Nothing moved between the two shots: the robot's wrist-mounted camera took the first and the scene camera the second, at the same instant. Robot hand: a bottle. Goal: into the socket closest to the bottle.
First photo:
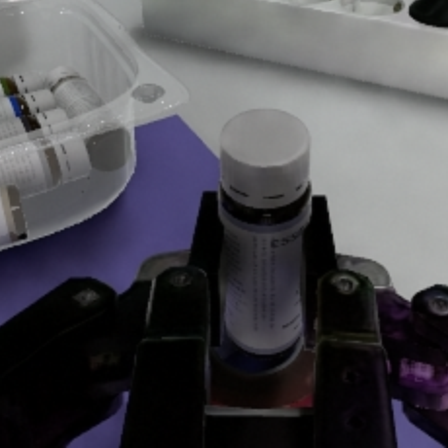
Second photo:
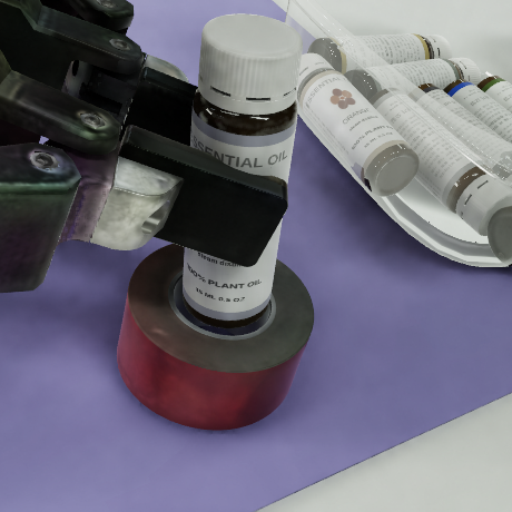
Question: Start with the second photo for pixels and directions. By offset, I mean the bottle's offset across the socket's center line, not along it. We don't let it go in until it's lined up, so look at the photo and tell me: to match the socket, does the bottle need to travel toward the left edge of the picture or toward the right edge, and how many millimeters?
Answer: Toward the left edge, 1.0 mm
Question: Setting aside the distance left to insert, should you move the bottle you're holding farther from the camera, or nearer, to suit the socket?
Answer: Farther
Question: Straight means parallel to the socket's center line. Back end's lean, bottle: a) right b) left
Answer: b
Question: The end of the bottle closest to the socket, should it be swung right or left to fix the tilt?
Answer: It should be swung left.
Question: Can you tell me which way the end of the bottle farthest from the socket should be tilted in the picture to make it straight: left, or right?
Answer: Right
